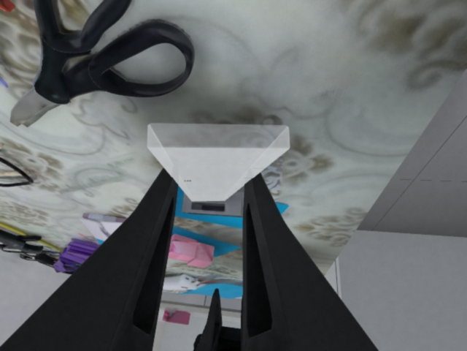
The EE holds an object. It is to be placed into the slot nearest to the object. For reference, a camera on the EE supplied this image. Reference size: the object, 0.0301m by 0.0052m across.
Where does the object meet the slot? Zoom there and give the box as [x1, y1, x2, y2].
[90, 90, 240, 240]
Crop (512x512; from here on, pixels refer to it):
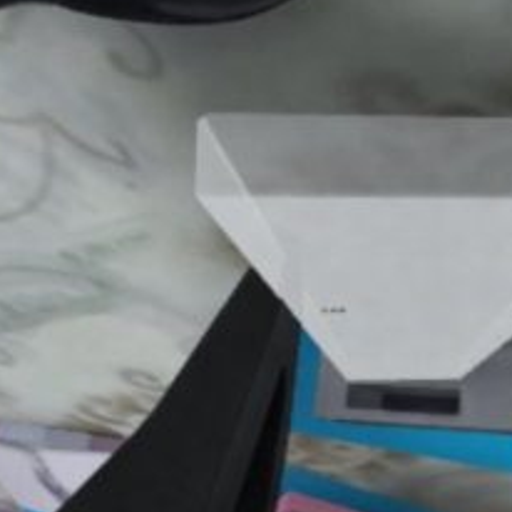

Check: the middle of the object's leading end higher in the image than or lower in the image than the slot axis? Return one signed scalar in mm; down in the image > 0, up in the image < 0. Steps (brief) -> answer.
Leading end at [403, 370], slot at [402, 399]
Gap along the axis ≈ 5.2 mm
Pushed straight in, it lands at [409, 372]
Its miss has a component of 27.7 px up in the image
Scale that way ≈ 3.75 px/mm
Offset = 27.7 / 3.75 = 7.4 mm
Answer: -7.4

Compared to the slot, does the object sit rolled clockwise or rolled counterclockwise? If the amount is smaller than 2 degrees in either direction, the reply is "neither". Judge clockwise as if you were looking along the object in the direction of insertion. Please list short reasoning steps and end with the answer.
Across its leading end, its midline runs from [346, 370] to [460, 369]
Matched to the slot, that would run from [346, 365] to [460, 374]
So it's rolled about 5° counterclockwise
Answer: counterclockwise

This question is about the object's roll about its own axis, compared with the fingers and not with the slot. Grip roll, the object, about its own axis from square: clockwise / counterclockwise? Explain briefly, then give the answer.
Across its leading end, its midline runs from [346, 370] to [460, 369]
Square in the fingers, that would run from [346, 365] to [460, 374]
So it's rolled about 5° counterclockwise
Answer: counterclockwise

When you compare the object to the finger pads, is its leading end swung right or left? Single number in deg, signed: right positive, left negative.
0

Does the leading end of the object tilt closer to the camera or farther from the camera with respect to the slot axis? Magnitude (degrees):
farther, 16 degrees

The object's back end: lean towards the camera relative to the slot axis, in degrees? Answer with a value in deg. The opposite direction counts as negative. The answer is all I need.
16
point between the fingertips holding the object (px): [420, 272]
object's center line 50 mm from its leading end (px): [407, 353]
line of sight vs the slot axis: 16 degrees
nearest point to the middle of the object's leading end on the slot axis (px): [397, 397]
